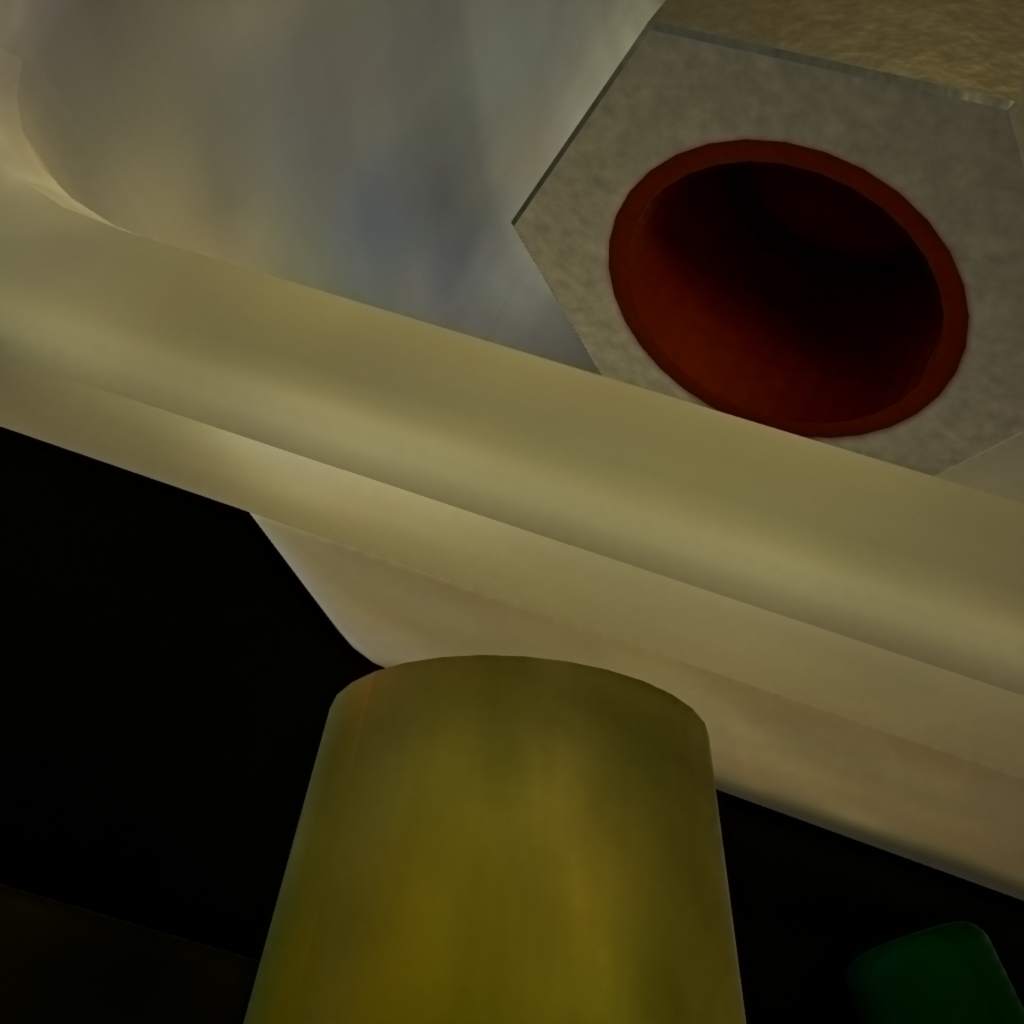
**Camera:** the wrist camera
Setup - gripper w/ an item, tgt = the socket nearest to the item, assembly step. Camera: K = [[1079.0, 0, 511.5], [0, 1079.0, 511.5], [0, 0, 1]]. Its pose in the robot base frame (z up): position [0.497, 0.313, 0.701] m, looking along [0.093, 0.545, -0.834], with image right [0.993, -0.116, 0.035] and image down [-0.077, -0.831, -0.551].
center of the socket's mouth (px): (775, 304)
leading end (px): (517, 736)
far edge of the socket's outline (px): (722, 398)
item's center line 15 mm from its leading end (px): (505, 919)
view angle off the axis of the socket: 43.9°
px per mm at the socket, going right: 8.3
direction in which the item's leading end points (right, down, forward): [0.07, -0.84, 0.54]
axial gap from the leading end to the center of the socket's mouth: 66.1 mm
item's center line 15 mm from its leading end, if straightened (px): (428, 895)
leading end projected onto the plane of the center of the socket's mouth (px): (784, 263)
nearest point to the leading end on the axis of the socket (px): (520, 766)
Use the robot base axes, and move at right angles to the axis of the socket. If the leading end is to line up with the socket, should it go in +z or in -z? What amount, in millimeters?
-z, 6.5 mm
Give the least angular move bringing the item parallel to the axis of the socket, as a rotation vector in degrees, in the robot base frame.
[-1, 1, -24]
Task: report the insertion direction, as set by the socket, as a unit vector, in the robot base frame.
[0.57, 0.82, 0.00]
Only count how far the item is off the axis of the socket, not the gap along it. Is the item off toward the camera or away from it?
toward
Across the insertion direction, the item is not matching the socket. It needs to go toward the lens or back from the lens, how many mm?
Back from the lens, 6.3 mm.
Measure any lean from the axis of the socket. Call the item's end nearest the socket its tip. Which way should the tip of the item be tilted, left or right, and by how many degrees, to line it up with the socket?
Right, 24.0 degrees
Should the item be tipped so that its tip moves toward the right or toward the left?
Its tip should move toward the right.
